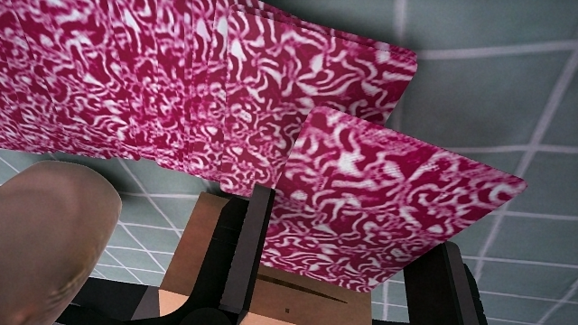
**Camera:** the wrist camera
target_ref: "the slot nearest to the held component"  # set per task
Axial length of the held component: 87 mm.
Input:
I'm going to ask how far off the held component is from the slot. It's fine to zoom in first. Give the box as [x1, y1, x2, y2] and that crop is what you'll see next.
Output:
[150, 15, 460, 325]
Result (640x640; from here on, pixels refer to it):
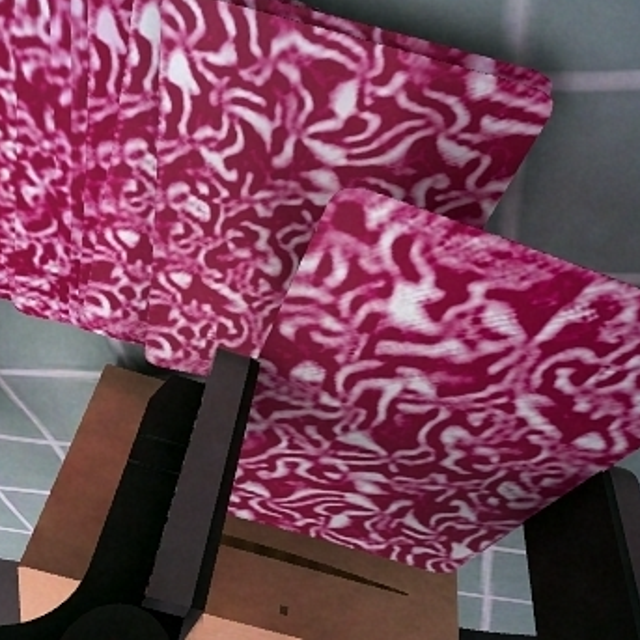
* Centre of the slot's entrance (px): (291, 558)
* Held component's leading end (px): (322, 540)
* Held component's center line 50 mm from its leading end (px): (428, 424)
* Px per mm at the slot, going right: 4.2
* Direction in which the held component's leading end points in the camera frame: [-0.29, 0.62, 0.73]
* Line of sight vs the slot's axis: 25°

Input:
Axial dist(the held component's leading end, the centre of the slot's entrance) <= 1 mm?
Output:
No
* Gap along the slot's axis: 17.1 mm
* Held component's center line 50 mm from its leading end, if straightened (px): (429, 426)
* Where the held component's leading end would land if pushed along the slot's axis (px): (297, 566)

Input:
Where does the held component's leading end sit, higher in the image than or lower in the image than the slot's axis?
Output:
Lower

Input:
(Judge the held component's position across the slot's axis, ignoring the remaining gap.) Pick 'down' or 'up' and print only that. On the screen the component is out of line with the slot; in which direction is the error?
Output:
down

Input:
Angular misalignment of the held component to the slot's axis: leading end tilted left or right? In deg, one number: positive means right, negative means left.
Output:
0

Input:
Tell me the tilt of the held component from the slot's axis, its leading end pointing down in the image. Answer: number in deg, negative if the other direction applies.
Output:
0
